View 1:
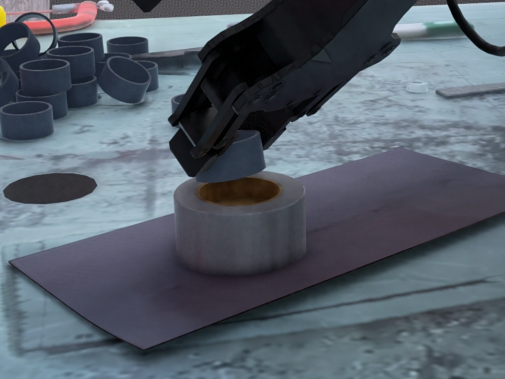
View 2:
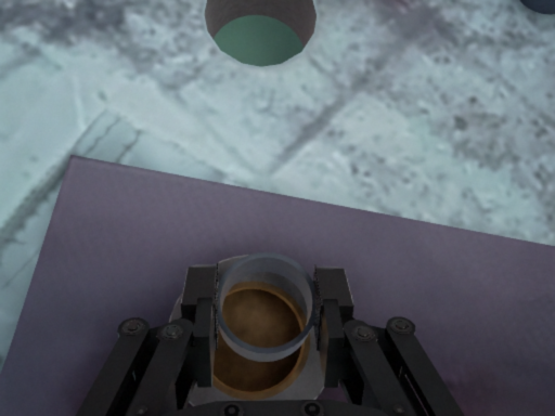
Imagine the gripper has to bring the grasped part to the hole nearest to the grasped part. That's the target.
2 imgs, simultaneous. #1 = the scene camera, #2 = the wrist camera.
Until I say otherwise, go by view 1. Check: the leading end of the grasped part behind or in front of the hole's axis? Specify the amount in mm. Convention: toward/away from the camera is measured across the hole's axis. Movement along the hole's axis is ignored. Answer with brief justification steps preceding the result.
Leading end at x=230, y=172, hole at x=239, y=190
Gap along the axis ≈ 5.1 mm
Pushed straight in, it lands at x=231, y=184
Its miss has a component of 6.6 px away from the viewer
Scale that way ≈ 0.82 px/mm
Offset = 6.6 / 0.82 = 8.0 mm
=> 8.0 mm behind

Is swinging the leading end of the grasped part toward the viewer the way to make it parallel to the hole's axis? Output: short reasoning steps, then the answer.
If it were straight, the grasped part would be seen about 71° from end-on
It's seen about 78° from end-on
Its tail end leans 78 - 71 = 7° away from the viewer, so its leading end points toward the viewer
=> no

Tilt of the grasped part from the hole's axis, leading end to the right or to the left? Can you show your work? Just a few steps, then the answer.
Leading end at x=230, y=172
10 mm back along its center line: x=226, y=149
If it were straight, that would be at x=229, y=149
The difference has a component of 3.6 px to the left
At about 2.45 px/mm, that's 3.6 / 2.45 = 1.5 mm
Its tail end leans asin(1.5 / 10) = 9° that way, so its leading end points to the right
=> right

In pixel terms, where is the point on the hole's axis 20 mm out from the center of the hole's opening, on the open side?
x=237, y=143

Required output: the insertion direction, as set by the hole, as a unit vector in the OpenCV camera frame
[0.03, 0.94, 0.34]

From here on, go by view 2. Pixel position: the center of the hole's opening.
x=252, y=339

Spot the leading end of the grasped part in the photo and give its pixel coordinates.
x=264, y=312

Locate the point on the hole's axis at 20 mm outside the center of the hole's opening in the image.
x=254, y=339

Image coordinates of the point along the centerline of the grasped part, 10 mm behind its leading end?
x=265, y=304

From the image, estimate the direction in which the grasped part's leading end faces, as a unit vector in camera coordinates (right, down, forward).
[-0.05, 0.40, 0.91]

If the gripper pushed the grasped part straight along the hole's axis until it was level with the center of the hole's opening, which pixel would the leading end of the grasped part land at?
x=264, y=313
